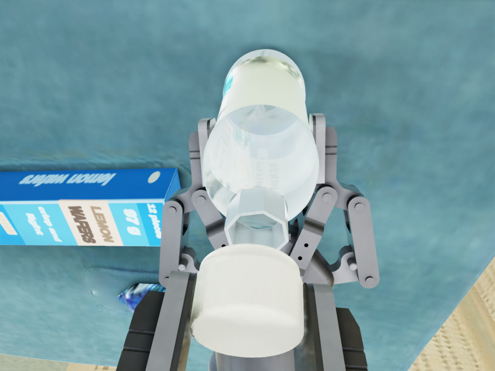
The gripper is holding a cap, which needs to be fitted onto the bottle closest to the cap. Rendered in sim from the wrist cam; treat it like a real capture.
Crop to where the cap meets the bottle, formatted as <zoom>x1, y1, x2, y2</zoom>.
<zoom>160, 70, 460, 370</zoom>
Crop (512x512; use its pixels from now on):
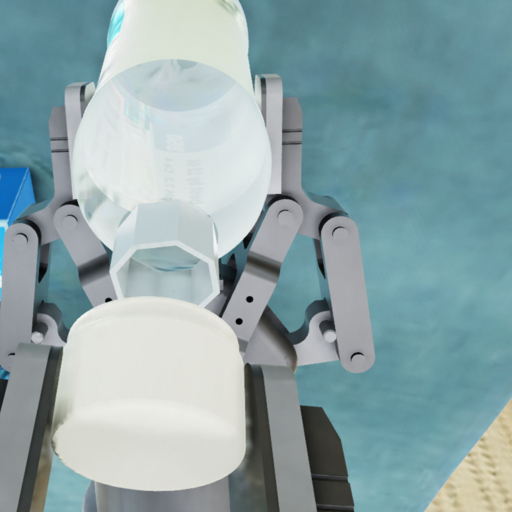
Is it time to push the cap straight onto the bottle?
Not yet. Tilt the cap's back end 7 deg to the near side, pivoting on its leading end. Shift the cap 1.7 mm right and 12.5 mm to the far side. Then slide it straight on.
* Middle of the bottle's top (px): (164, 282)
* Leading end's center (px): (152, 347)
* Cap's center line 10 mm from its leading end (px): (150, 400)
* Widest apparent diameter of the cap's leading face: 171 px
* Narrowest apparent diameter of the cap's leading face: 95 px
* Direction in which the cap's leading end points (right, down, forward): [0.05, -0.68, 0.73]
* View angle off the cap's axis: 57 deg
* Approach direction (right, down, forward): [0.06, -0.58, 0.81]
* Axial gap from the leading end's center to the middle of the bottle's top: 29.5 mm
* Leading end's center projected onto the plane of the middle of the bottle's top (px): (159, 240)
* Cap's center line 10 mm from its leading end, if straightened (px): (149, 396)
